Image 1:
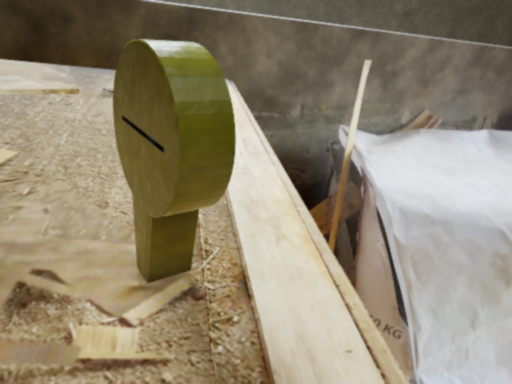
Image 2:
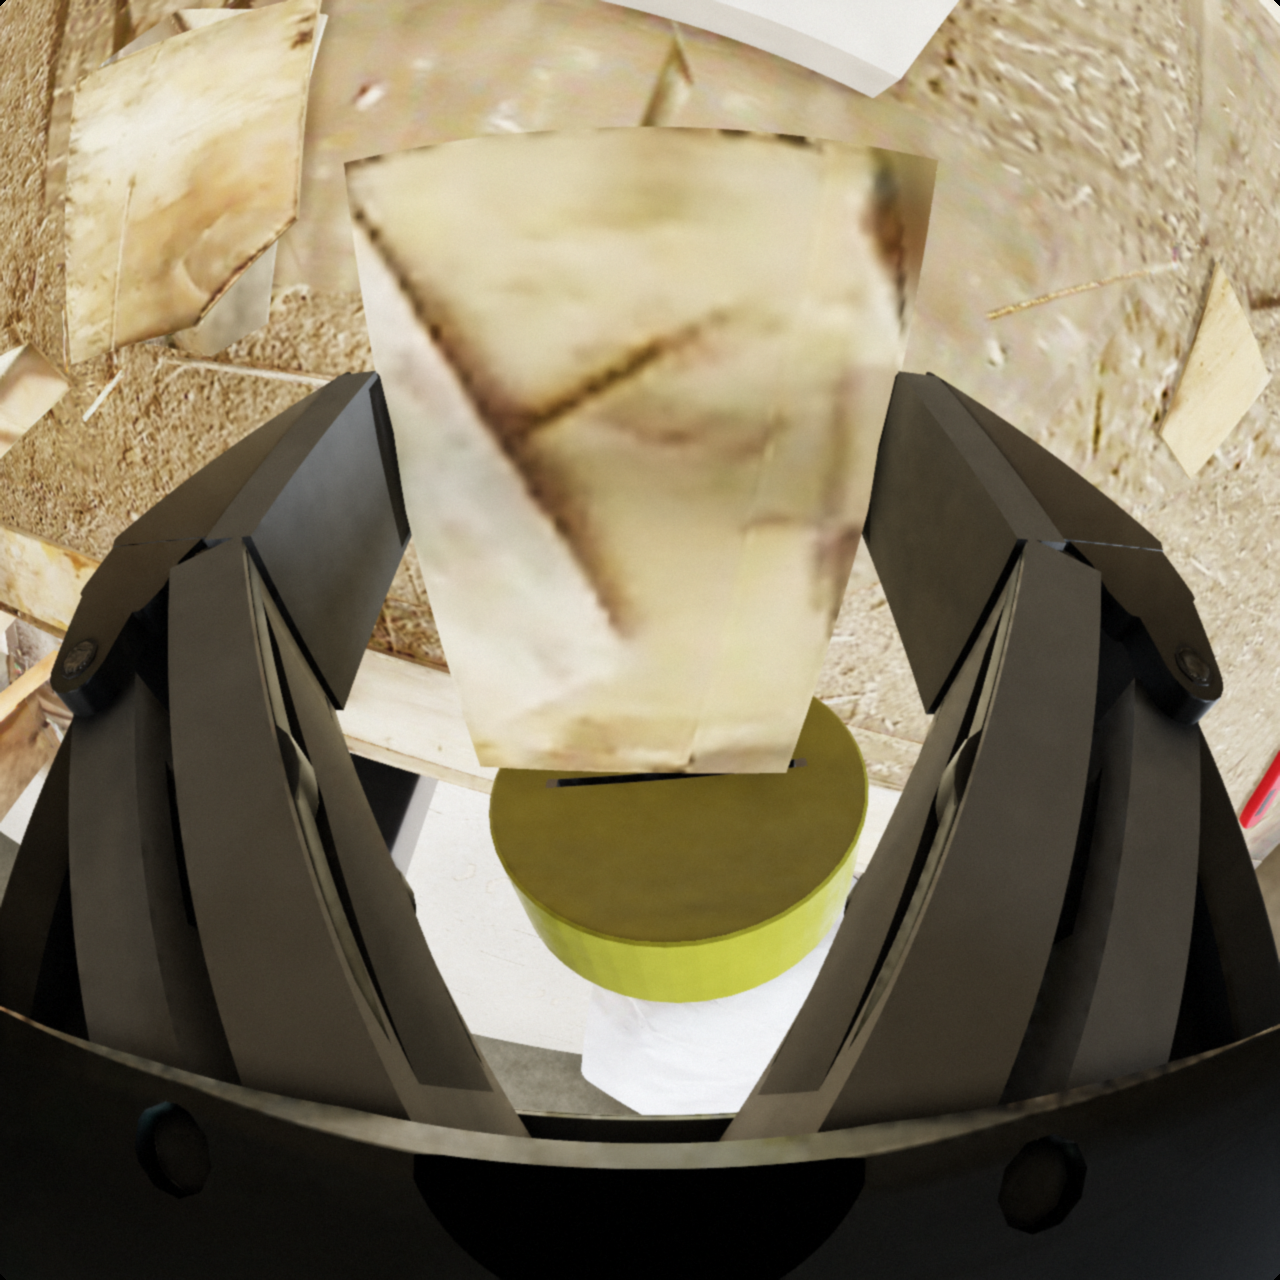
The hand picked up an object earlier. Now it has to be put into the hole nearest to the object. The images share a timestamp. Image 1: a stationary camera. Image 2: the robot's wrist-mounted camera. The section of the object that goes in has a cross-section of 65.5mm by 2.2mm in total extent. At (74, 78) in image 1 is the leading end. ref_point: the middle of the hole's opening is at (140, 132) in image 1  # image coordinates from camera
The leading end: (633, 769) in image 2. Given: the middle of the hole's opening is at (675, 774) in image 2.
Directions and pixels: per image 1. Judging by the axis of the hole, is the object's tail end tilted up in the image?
Yes
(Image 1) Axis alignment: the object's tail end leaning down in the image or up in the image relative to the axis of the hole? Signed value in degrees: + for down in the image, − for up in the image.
-2
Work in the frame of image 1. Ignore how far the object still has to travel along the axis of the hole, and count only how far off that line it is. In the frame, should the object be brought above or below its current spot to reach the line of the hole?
Below
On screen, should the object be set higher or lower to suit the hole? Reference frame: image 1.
lower
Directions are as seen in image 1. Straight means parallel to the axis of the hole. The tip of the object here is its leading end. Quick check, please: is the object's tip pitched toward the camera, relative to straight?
Yes
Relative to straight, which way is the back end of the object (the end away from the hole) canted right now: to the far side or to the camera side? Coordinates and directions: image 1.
Far side
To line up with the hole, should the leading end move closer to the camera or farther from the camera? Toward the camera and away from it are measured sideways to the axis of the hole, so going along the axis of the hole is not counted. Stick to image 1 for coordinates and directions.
Farther
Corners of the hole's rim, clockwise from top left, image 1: (122, 114), (163, 147), (163, 152), (122, 119)
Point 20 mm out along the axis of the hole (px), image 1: (107, 134)
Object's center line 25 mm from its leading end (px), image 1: (16, 77)
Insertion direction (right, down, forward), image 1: [0.81, -0.16, 0.57]
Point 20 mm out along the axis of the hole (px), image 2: (668, 720)
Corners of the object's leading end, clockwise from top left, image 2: (483, 761), (784, 765), (786, 773), (481, 769)
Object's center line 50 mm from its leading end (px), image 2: (637, 532)
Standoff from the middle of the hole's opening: 37 mm
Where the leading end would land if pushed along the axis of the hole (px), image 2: (654, 874)
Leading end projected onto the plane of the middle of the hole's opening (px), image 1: (144, 78)
